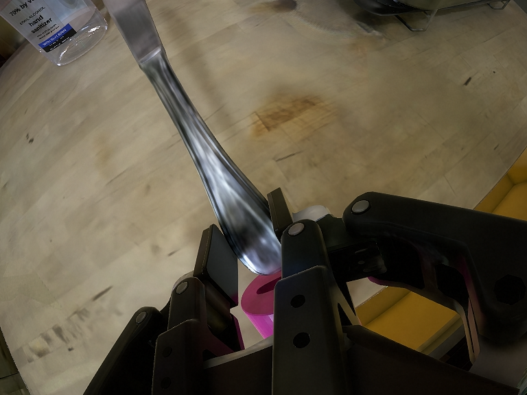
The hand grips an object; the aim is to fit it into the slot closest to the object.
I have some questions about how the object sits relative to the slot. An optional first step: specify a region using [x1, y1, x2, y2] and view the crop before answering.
[110, 80, 390, 360]
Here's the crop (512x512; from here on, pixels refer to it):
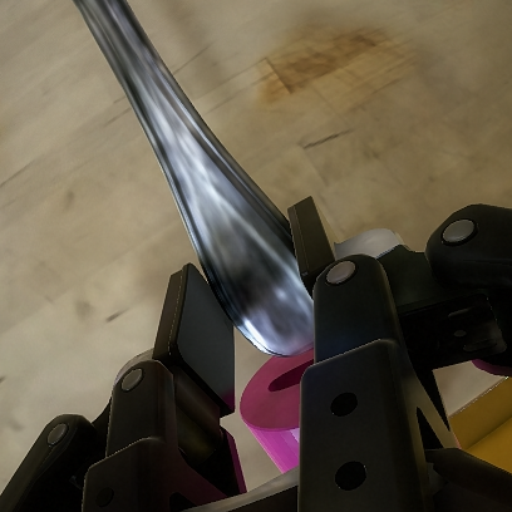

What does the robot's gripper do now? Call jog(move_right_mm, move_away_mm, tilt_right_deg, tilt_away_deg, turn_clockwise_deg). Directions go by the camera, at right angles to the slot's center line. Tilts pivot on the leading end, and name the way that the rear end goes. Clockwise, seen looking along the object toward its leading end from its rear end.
jog(-0.6, 6.1, 1, 0, 0)
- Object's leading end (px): (310, 350)
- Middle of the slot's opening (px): (317, 366)
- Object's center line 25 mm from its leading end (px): (262, 273)
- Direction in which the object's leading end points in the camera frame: [0.50, 0.85, 0.15]
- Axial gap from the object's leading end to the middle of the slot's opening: 8.2 mm
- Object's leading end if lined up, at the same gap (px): (303, 343)
